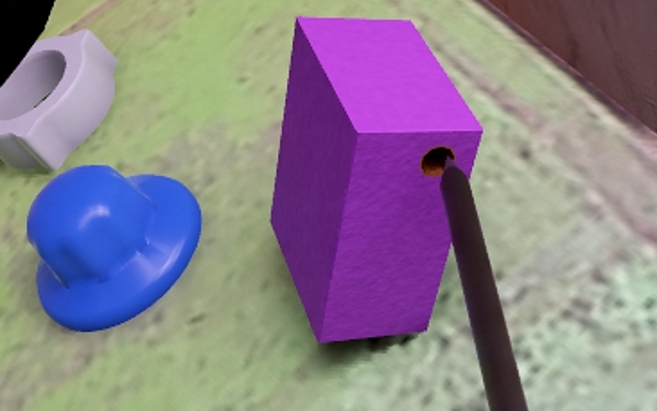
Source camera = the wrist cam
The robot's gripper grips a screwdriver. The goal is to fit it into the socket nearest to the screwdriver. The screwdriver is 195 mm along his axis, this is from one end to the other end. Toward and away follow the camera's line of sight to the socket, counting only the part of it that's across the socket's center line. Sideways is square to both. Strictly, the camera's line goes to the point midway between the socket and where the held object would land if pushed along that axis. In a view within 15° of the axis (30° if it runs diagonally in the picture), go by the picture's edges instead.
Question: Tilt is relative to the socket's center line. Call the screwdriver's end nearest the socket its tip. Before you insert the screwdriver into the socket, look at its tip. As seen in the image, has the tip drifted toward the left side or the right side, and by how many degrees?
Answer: The right side, 10.6 degrees
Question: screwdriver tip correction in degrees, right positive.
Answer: -10.6
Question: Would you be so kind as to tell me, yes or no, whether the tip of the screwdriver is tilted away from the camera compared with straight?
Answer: Yes
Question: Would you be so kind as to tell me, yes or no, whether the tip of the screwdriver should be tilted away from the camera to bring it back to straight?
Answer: No
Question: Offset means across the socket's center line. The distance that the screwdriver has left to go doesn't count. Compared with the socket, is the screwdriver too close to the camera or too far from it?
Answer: Too close
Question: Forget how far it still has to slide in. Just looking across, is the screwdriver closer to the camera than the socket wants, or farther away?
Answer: closer
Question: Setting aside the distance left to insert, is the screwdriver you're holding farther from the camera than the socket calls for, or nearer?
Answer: Nearer
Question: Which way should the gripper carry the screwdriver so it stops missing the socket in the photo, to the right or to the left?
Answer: It should carry it to the left.
